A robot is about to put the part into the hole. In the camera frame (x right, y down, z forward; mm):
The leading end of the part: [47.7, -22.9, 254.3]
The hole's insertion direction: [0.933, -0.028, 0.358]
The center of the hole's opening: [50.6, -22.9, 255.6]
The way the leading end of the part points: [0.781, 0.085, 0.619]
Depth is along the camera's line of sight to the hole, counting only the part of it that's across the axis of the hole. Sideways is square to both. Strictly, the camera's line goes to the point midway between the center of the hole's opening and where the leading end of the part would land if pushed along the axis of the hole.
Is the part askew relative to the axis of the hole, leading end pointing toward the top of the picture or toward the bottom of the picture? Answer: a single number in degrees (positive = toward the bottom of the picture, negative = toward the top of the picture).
8
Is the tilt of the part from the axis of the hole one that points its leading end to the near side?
no
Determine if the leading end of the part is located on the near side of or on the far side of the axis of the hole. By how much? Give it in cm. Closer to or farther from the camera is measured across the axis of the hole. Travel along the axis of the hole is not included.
near side, 0.02 cm
